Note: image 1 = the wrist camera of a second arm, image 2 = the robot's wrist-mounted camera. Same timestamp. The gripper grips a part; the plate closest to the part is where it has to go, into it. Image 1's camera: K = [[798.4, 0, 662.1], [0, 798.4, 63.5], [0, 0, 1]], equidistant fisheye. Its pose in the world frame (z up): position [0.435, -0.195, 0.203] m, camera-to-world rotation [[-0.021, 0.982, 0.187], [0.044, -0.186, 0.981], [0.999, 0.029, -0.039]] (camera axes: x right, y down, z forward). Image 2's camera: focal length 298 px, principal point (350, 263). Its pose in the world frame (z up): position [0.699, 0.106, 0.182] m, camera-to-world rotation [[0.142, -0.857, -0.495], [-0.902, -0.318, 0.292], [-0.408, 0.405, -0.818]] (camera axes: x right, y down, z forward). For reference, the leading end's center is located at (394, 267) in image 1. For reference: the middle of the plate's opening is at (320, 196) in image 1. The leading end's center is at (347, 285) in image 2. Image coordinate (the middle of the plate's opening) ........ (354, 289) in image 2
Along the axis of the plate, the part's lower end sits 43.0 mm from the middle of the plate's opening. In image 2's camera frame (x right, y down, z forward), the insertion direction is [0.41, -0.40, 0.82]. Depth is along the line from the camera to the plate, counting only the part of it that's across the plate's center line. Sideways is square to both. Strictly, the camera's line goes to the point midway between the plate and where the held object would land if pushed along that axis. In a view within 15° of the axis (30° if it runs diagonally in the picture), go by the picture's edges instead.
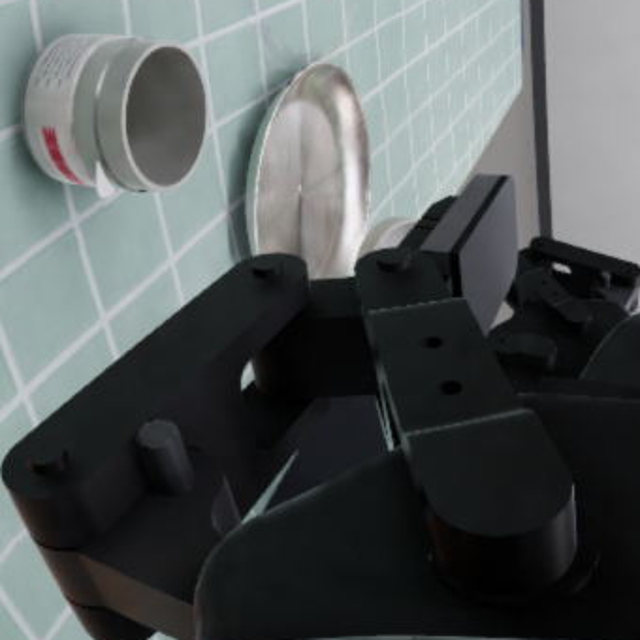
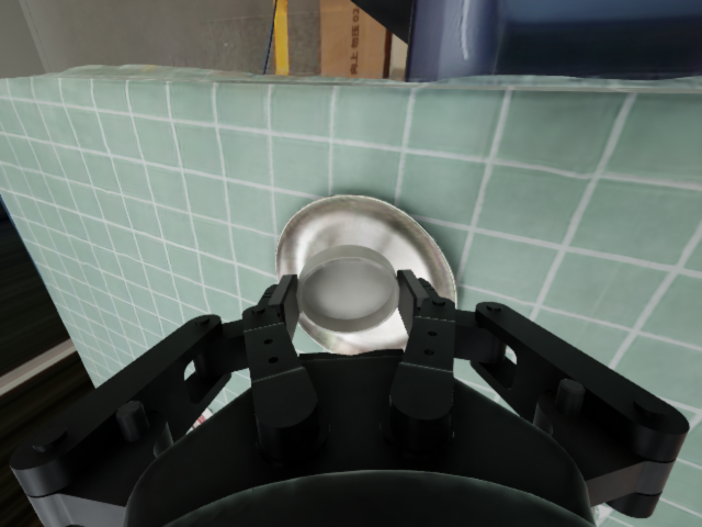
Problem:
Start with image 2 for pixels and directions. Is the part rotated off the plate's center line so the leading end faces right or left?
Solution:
left

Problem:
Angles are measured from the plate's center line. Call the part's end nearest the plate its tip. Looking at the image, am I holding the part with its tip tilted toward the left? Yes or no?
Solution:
Yes

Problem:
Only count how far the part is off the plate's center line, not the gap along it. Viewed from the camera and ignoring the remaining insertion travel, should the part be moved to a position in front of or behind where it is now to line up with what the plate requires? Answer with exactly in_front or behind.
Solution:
behind

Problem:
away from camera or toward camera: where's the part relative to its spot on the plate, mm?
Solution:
toward camera, 32.6 mm
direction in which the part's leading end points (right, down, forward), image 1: [-0.86, -0.01, 0.51]
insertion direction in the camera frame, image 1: [-1.00, -0.03, 0.04]
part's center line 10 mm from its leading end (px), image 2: (348, 298)
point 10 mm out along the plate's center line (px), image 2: (348, 295)
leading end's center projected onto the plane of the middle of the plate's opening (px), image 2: (374, 254)
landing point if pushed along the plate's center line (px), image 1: (319, 258)

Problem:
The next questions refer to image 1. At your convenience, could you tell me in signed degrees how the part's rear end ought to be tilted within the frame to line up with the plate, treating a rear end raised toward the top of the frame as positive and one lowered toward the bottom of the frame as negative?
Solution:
+5.7°
